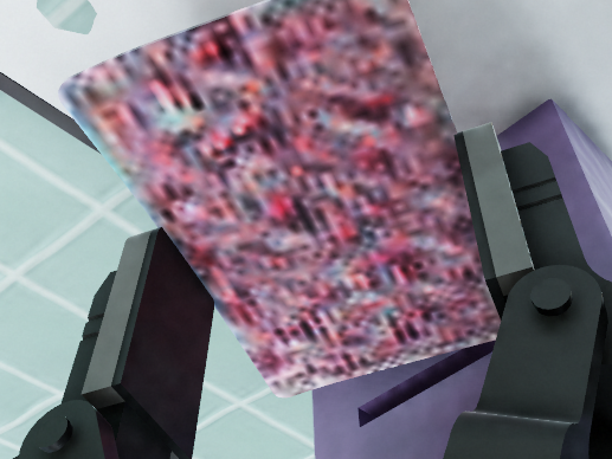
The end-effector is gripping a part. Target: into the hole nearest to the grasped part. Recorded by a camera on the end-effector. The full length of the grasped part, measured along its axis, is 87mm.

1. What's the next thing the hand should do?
Tilt the part's rear end 21° down in the image and 10° farther from the camera, pivoting on its leading end. Shift the part 7.5 mm up in the image and 3.3 mm closer to the camera. Then guide it straight in.
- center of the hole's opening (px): (459, 359)
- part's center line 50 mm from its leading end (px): (310, 195)
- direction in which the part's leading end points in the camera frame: [0.34, 0.74, 0.58]
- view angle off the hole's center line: 45°
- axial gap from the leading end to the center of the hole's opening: 11.3 mm
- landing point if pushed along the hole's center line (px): (433, 383)
